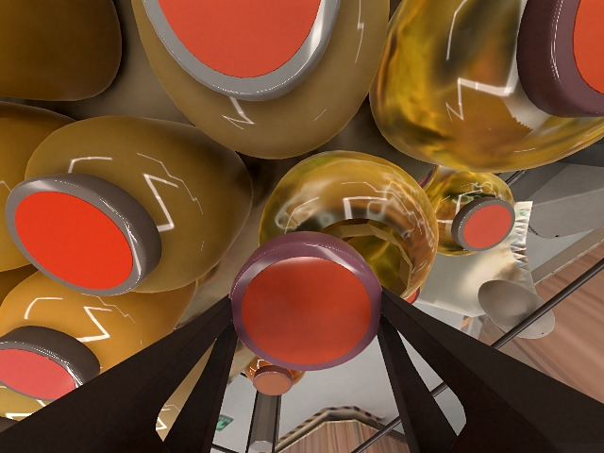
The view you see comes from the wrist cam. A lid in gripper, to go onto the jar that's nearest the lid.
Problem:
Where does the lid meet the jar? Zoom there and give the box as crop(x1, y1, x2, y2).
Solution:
crop(140, 140, 450, 450)
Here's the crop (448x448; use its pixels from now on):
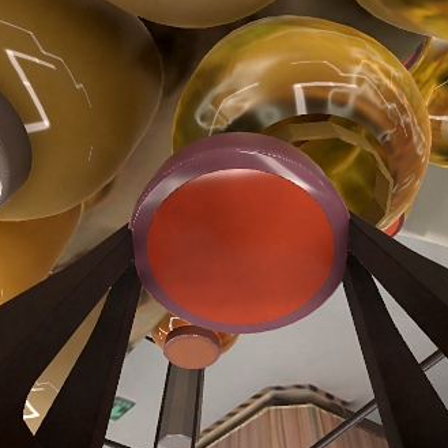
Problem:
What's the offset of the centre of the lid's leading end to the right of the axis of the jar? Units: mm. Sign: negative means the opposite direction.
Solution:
-29
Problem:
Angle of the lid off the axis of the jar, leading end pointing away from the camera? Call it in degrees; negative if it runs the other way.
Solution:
6.8
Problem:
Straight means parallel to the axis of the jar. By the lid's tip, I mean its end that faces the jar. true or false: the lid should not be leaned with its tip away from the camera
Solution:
true
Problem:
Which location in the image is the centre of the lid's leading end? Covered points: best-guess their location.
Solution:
(239,224)
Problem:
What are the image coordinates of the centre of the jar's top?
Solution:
(314,203)
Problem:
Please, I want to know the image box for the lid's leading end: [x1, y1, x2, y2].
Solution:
[141, 132, 338, 301]
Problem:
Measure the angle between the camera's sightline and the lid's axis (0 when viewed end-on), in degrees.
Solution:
35.4
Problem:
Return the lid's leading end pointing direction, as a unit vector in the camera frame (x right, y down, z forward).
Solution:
[0.01, -0.29, 0.96]
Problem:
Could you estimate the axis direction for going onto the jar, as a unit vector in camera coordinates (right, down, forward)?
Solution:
[0.01, -0.41, 0.91]
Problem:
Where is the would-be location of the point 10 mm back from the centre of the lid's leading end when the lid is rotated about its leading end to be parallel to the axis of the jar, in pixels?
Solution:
(240,246)
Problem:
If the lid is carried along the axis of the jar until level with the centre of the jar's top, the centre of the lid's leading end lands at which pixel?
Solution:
(239,204)
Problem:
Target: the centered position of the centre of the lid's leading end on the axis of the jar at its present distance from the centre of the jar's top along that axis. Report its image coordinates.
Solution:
(321,224)
